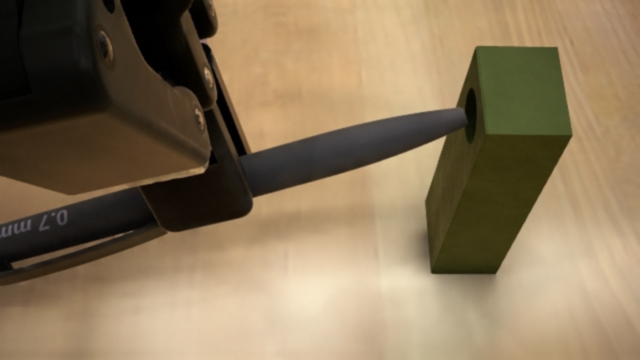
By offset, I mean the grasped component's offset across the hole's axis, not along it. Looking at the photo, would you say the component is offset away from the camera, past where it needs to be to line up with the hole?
No
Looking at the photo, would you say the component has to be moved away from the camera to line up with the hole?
Yes
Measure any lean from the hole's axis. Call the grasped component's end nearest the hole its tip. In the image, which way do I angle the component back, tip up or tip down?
Tip down
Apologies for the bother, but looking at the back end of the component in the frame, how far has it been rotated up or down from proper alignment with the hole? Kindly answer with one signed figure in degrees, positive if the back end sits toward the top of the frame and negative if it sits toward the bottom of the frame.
-17°
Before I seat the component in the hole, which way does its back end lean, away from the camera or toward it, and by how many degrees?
Away from the camera, by 11 degrees.
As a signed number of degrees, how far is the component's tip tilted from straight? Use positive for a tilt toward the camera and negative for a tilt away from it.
+11°
